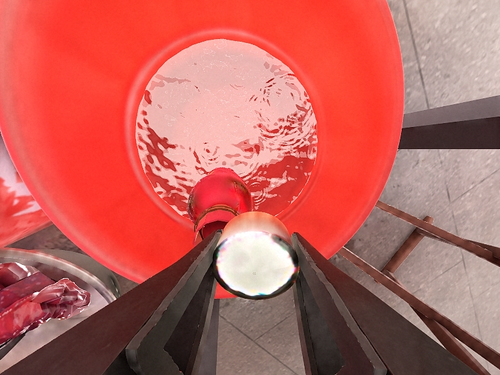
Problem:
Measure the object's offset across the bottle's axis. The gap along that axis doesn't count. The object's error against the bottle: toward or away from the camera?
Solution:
Toward
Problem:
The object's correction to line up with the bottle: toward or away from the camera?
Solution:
Away
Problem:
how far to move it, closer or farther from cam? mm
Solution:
farther, 11.0 mm
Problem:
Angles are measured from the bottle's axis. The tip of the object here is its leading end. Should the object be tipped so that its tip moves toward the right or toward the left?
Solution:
Its tip should move toward the left.
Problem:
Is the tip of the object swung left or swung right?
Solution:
It's swung right.
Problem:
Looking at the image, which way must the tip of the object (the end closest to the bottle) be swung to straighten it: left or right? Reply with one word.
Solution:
left
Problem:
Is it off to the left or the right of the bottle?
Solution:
right
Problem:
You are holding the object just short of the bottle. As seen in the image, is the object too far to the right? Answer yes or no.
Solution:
Yes
